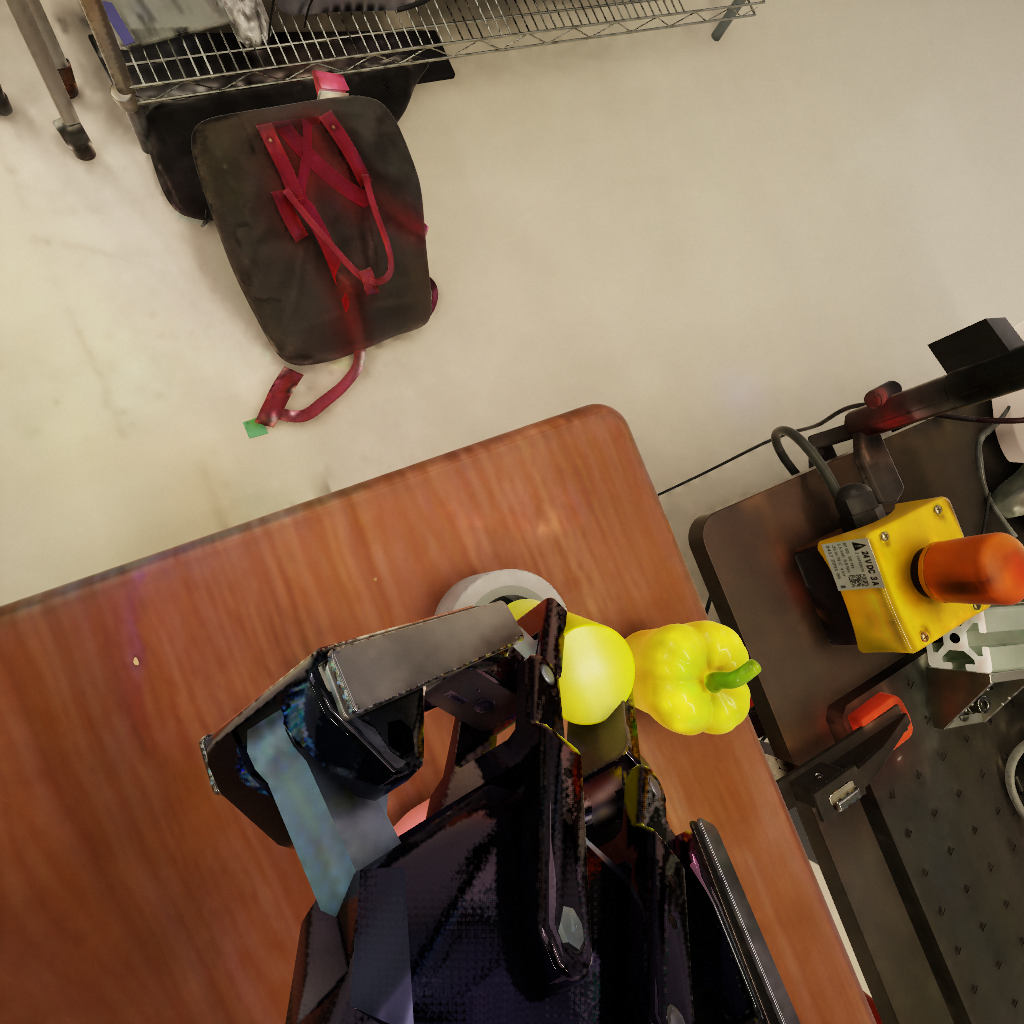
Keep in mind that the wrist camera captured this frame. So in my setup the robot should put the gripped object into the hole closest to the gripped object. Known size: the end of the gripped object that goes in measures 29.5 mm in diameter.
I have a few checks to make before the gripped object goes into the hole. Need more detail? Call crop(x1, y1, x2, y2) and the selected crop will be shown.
crop(410, 530, 620, 740)
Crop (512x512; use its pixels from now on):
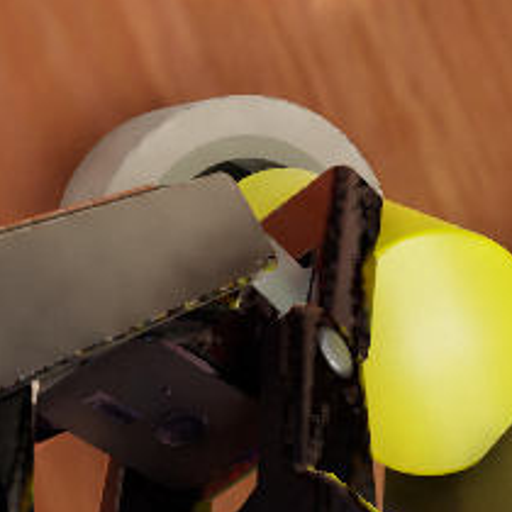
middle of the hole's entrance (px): [249, 252]

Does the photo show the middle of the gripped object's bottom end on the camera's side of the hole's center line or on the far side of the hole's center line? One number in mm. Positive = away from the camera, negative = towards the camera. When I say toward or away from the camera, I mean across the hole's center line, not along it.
3

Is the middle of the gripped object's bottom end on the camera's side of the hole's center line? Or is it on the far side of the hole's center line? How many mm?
far side, 3 mm
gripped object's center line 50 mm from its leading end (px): [412, 334]

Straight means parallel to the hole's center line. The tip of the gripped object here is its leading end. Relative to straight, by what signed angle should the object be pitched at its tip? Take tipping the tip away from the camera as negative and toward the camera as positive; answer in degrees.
-2°

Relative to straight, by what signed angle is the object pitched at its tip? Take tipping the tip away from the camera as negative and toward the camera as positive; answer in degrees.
+2°

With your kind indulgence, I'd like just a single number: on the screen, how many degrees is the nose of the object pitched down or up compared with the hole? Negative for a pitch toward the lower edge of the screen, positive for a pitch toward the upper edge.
+7°

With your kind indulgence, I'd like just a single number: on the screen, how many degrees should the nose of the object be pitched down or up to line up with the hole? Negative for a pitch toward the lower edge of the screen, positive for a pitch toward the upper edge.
-7°
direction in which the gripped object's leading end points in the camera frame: [-0.30, 0.02, 0.95]
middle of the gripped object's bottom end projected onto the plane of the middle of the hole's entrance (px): [267, 258]
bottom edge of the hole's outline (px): [233, 348]
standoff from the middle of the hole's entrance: 8 mm
